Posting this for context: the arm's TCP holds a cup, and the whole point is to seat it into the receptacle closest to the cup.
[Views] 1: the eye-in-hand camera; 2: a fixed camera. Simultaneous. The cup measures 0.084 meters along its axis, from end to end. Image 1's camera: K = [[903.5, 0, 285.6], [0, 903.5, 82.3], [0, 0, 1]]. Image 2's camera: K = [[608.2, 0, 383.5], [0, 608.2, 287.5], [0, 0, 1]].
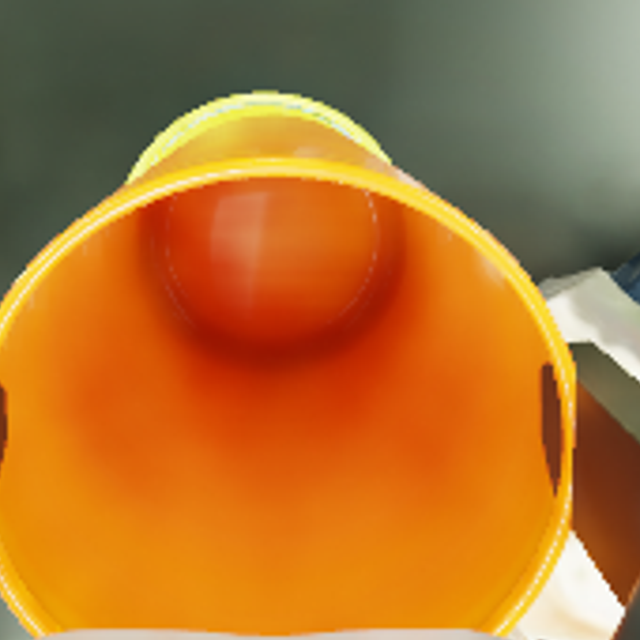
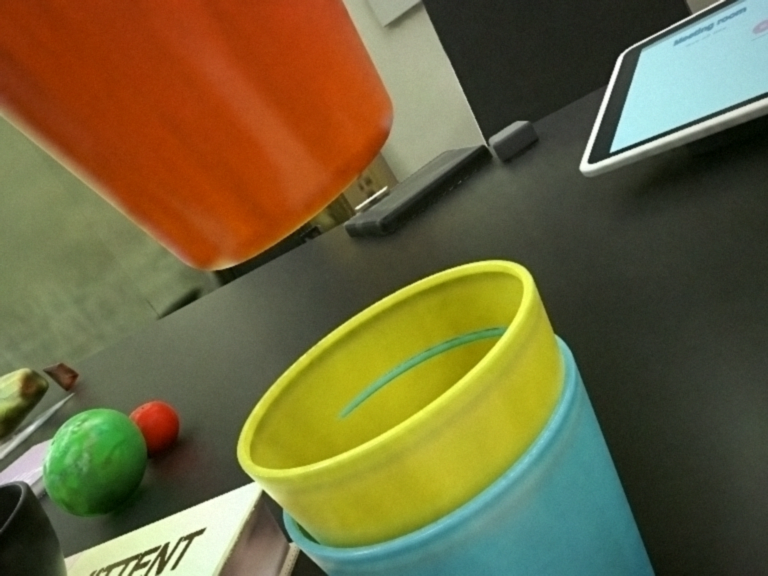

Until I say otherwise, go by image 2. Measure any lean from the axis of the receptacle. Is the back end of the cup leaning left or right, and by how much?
Left, 6.1°
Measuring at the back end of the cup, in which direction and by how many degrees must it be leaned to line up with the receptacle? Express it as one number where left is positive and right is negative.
-6.1°
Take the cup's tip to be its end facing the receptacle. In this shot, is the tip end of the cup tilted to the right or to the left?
It's tilted to the right.
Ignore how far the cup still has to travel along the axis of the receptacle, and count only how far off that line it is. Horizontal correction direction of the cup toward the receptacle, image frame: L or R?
L
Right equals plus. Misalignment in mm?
5 mm
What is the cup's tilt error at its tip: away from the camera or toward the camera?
The tip is off by 8.2° away from the camera.
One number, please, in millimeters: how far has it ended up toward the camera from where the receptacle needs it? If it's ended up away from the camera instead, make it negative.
-6 mm
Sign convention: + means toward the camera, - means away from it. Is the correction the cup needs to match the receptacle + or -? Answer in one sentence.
The correction is +.
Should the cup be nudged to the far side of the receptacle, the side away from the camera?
No
